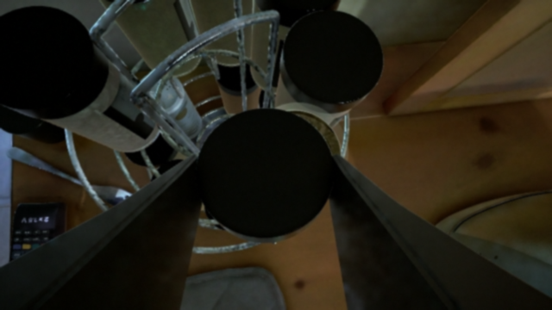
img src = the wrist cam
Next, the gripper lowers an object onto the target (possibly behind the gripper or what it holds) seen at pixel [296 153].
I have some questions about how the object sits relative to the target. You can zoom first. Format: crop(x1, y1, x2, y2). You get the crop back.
crop(140, 60, 380, 300)
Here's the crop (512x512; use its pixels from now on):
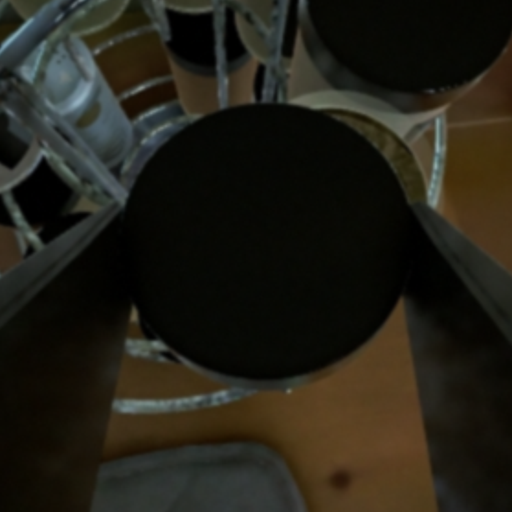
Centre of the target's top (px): x=334, y=198
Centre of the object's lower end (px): x=268, y=253
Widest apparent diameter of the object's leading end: 265 px
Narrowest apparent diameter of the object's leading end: 251 px
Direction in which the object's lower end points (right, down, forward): [0.00, 0.41, 0.91]
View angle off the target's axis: 14.5 deg
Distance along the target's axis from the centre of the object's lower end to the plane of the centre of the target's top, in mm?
Unclear from nearly end-on: roughly 8 to 21 mm. A side view would help.
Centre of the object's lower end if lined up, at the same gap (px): x=348, y=180
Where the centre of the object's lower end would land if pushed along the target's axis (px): x=264, y=261
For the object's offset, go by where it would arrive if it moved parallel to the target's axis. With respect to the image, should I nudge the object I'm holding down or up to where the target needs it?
up
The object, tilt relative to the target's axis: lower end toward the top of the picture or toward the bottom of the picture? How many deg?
Down, 13.3 deg
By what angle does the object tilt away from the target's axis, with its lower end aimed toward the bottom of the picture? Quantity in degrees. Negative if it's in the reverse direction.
+13.3
